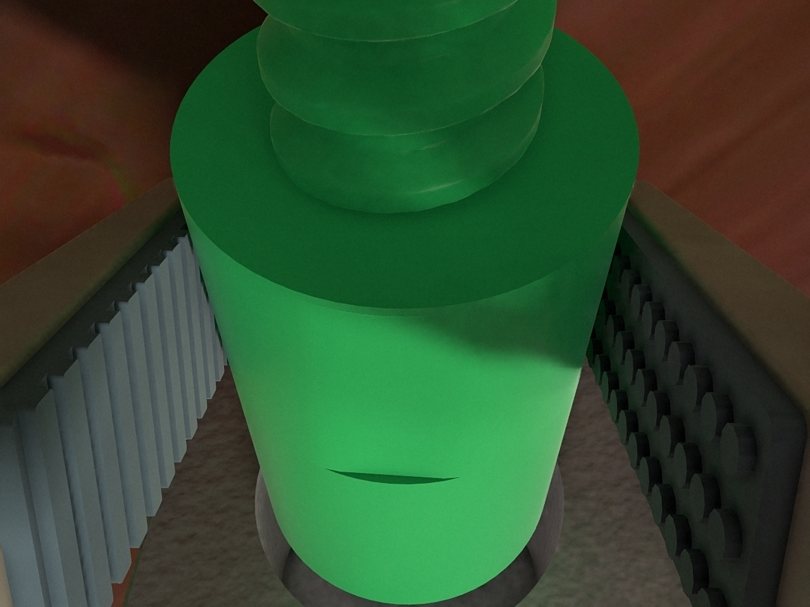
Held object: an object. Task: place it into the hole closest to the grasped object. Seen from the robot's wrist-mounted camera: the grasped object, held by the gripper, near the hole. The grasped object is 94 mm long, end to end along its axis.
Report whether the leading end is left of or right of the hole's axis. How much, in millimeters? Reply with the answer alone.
0.2 mm left

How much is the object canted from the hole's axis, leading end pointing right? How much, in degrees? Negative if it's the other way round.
0

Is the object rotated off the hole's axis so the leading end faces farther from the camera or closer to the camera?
farther

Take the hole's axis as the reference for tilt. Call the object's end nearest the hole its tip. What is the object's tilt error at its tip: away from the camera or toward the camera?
The tip is off by 3° away from the camera.

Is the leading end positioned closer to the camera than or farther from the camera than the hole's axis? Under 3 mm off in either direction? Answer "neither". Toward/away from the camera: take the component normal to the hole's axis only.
neither
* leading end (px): (407, 465)
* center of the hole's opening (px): (409, 487)
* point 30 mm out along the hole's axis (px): (409, 371)
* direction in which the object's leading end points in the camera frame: [0.01, 0.61, 0.79]
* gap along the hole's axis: 3.3 mm
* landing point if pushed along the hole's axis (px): (407, 476)
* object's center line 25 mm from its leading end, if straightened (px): (407, 367)
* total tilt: 3 degrees
